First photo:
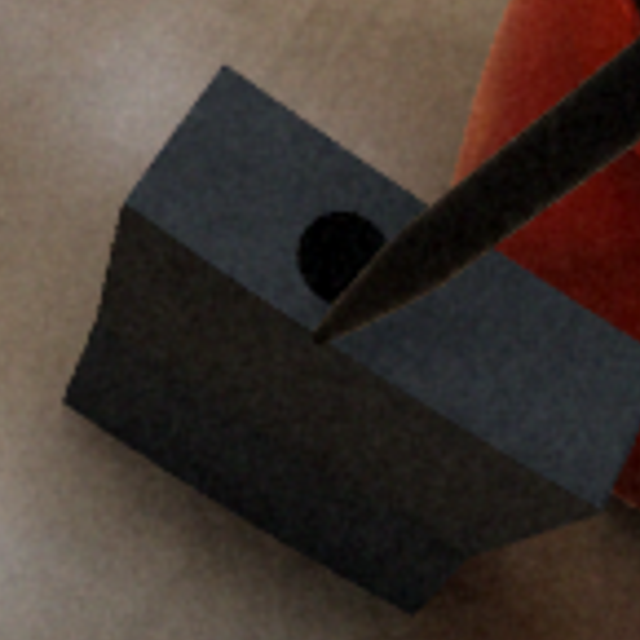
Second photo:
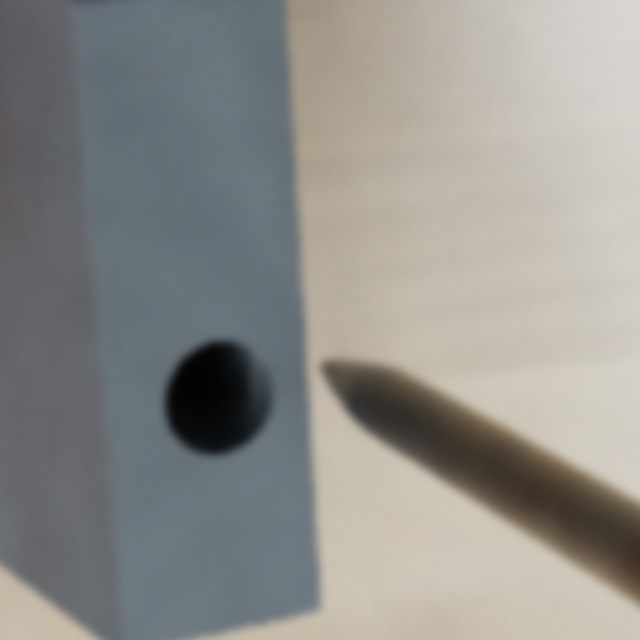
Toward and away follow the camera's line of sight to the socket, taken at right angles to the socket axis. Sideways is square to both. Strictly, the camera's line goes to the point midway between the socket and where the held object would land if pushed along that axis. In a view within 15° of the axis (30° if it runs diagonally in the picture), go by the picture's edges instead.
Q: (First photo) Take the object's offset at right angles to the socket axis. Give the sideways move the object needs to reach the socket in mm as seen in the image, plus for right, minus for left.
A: +2.0 mm
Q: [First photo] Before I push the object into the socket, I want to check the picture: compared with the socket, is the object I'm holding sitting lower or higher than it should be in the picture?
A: lower
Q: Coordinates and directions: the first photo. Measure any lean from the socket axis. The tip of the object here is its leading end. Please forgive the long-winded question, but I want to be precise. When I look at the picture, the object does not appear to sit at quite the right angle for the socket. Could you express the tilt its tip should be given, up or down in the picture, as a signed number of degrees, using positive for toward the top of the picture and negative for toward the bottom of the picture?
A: +8.9°
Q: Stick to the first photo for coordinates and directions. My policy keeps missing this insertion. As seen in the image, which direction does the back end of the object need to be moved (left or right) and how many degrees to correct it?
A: Left, 12.5 degrees
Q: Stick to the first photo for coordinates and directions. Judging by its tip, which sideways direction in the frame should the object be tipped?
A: Right
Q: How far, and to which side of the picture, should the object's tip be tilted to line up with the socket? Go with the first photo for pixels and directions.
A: 12.5° to the right
